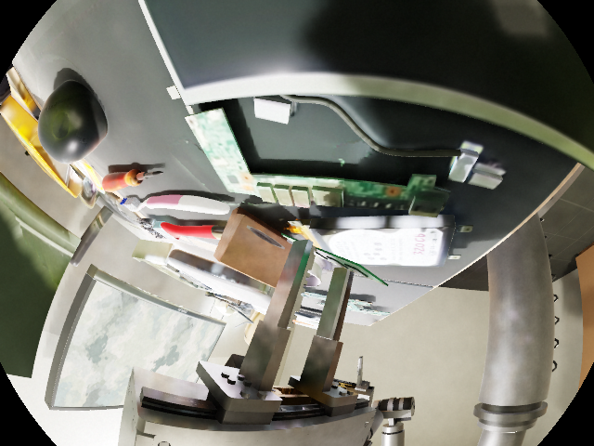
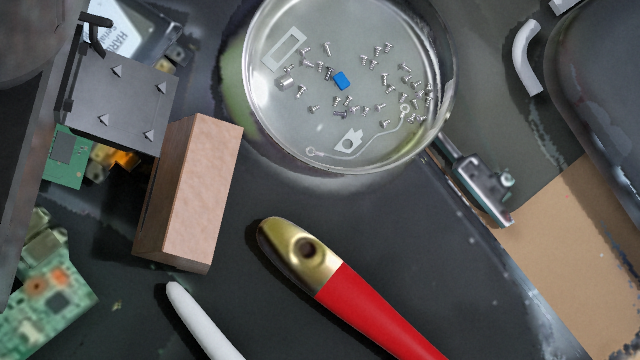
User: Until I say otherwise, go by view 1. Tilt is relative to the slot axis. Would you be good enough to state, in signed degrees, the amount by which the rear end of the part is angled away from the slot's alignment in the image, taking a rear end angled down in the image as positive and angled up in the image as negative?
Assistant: +4°

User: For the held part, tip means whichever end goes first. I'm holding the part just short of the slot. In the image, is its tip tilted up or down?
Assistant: Up

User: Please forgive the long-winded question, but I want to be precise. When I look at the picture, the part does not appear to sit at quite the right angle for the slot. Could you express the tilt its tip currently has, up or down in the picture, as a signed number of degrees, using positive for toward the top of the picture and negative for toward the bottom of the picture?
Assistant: +4°

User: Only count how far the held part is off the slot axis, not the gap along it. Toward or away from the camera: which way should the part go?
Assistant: Toward the camera
